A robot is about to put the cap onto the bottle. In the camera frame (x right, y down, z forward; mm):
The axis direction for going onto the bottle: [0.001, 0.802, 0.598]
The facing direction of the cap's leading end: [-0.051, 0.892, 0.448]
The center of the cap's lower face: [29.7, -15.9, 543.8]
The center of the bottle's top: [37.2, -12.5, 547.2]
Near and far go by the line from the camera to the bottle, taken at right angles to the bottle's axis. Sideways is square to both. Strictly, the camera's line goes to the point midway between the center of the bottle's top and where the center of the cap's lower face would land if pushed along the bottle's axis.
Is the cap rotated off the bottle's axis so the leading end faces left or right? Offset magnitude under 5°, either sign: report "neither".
neither
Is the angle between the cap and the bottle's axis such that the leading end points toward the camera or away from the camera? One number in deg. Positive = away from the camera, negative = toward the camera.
-10
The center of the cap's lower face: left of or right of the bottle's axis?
left
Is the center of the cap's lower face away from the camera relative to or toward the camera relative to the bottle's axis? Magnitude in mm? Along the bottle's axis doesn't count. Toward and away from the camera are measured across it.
1.3 mm toward
